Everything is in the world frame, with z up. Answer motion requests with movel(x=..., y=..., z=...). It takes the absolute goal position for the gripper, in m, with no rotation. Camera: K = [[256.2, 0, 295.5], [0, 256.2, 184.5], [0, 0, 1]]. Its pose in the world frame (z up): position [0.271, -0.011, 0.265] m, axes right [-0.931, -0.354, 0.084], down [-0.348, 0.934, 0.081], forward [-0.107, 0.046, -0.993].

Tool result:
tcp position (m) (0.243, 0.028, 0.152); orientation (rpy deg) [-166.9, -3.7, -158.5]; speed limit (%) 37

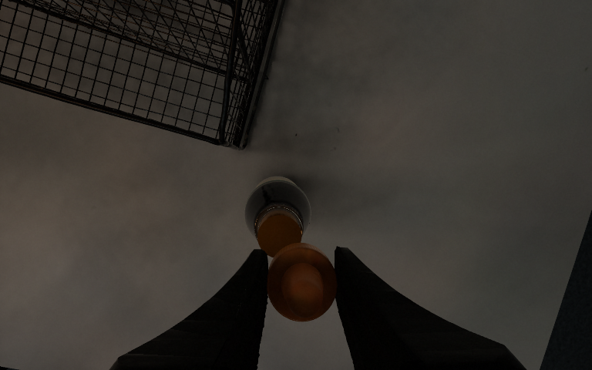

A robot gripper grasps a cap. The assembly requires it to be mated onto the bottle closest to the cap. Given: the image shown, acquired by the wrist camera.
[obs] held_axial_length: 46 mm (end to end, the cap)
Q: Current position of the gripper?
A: (0.243, 0.028, 0.152)
